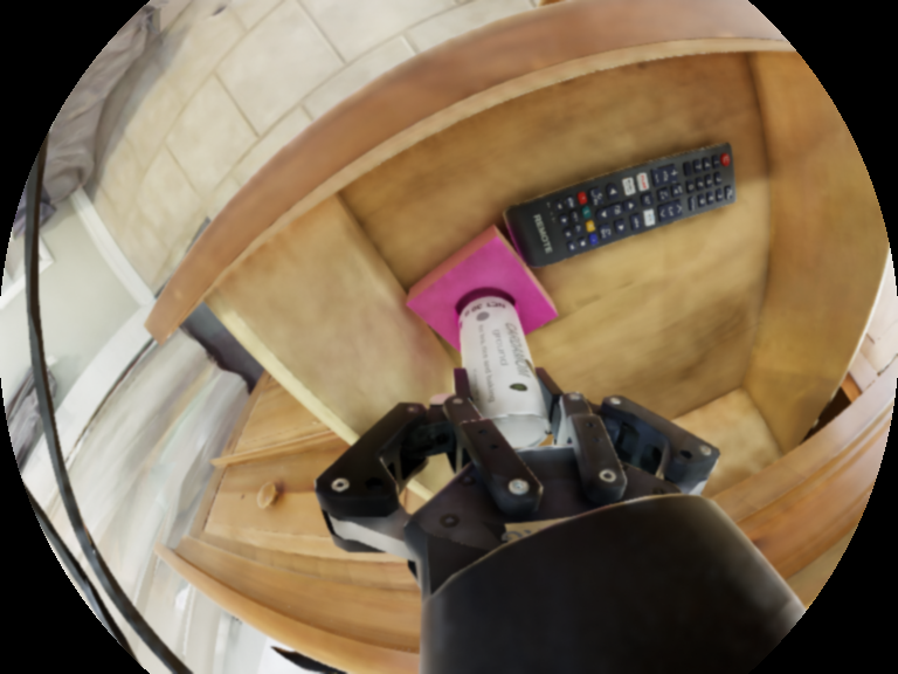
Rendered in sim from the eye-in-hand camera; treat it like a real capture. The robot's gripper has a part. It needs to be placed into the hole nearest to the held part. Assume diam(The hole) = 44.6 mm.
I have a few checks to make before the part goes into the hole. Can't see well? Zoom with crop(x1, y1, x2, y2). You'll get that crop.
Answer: crop(390, 270, 600, 480)
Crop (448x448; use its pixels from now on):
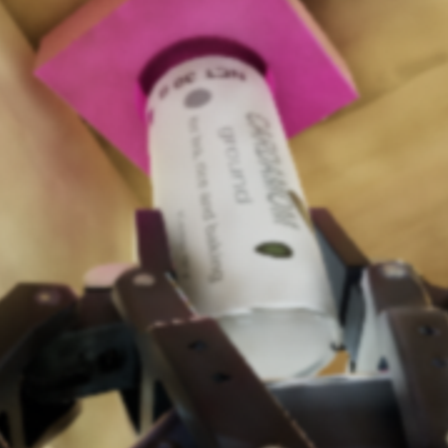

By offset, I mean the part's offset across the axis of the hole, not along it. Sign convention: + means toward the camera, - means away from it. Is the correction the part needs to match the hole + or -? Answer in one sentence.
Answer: The correction is +.

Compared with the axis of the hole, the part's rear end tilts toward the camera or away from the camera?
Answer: Away

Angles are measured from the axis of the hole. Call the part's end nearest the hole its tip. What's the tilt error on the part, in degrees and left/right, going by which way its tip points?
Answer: 3° left

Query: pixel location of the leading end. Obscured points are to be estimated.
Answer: x=208, y=107

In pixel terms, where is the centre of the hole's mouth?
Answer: x=204, y=96

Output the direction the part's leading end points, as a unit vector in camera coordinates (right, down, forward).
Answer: [-0.03, -0.65, 0.76]

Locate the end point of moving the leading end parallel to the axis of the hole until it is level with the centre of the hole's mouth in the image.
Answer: x=208, y=101
